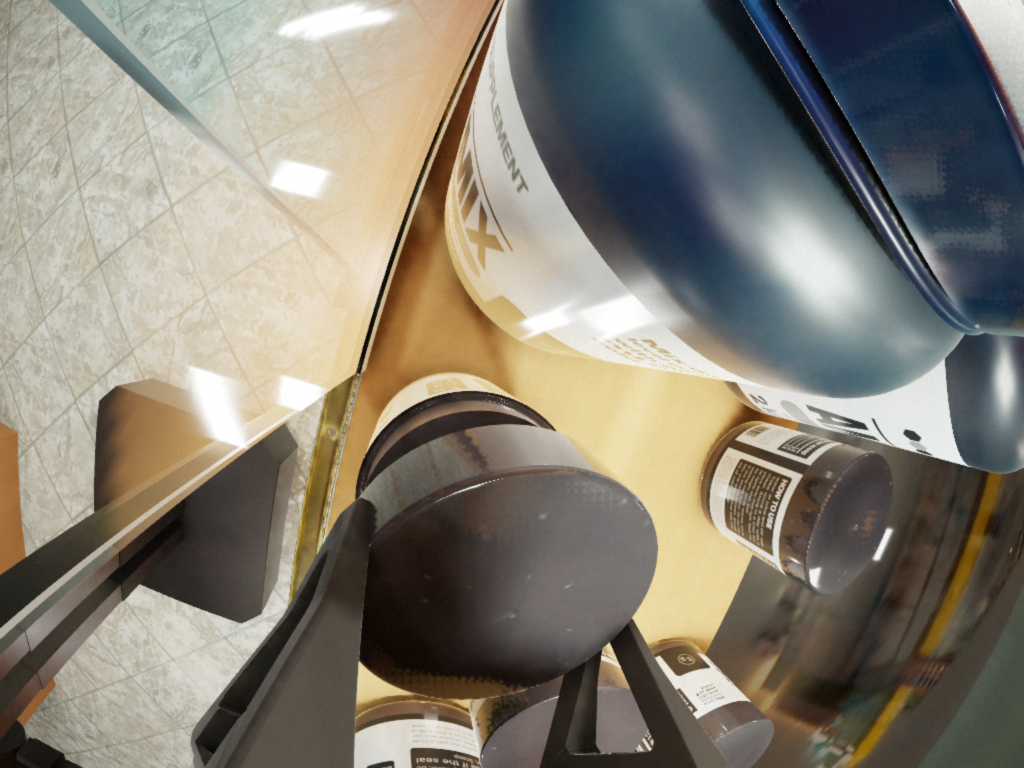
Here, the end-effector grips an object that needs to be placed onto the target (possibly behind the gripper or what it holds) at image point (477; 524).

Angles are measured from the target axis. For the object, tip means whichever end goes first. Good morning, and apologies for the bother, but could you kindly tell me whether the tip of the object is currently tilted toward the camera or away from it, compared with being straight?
Toward
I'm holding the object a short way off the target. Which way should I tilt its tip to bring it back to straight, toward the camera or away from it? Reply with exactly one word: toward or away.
away
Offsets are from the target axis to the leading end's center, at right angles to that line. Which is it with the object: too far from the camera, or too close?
Too far from the camera, 1.2 mm.
